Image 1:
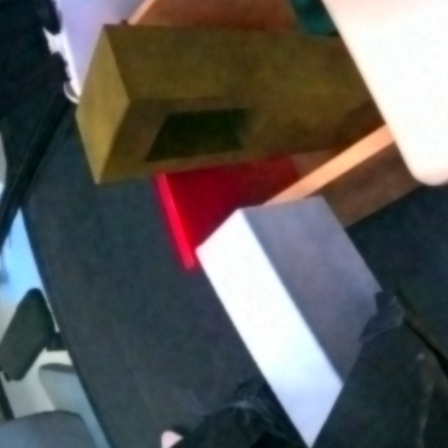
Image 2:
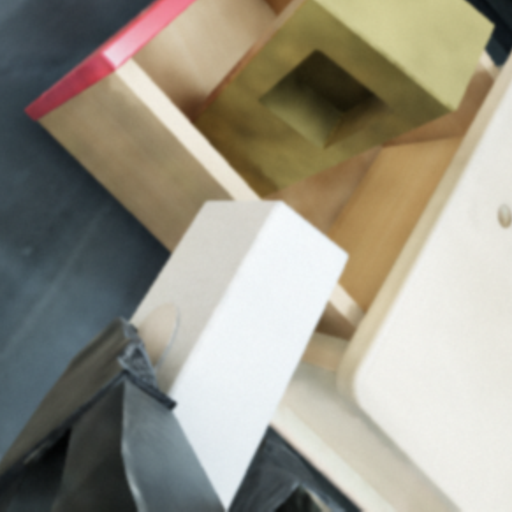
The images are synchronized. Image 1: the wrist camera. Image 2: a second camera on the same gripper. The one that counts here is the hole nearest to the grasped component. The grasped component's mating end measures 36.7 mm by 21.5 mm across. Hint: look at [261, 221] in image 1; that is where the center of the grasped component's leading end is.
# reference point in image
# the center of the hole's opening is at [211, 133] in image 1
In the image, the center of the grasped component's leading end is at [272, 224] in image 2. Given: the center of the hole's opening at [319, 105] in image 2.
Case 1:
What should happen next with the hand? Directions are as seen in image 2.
Tilt the grasped component's back end 3.1 deg toward the viewer, pivoting on its leading end. Twist it 11.8 deg anticlockwise, as seen from its back end. Move the grasped component 5.1 mm to the left. Then push it straight in.

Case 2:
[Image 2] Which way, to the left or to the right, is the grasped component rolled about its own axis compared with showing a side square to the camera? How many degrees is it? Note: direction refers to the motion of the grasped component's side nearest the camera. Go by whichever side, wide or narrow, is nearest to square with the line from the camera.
27.1 deg right

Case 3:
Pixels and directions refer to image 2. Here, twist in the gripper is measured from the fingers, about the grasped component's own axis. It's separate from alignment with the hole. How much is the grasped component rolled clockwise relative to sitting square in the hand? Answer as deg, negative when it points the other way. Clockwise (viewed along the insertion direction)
-9.1
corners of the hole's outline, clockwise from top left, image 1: [167, 113], [277, 106], [245, 149], [143, 162]
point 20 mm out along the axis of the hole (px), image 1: [236, 187]
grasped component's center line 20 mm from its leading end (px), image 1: [297, 283]
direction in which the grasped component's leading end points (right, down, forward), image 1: [-0.52, -0.79, 0.32]
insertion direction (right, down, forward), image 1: [-0.47, -0.82, 0.33]
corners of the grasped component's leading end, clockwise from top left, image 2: [205, 199], [280, 198], [351, 255], [266, 245]
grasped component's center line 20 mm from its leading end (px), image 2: [227, 304]
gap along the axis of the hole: 34.1 mm
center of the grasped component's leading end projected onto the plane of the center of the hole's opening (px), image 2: [336, 115]
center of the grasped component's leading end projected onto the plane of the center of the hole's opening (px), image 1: [214, 124]

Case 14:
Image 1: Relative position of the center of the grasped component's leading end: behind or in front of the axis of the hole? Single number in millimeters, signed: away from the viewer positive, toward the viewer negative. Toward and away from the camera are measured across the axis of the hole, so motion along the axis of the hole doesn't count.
-4.7

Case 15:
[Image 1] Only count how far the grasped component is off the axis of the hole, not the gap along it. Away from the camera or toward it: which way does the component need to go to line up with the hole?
away

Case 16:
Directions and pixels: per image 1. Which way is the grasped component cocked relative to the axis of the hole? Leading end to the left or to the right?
left

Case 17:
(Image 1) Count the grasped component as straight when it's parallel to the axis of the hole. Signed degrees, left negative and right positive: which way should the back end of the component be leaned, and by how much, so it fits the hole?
-3.3°
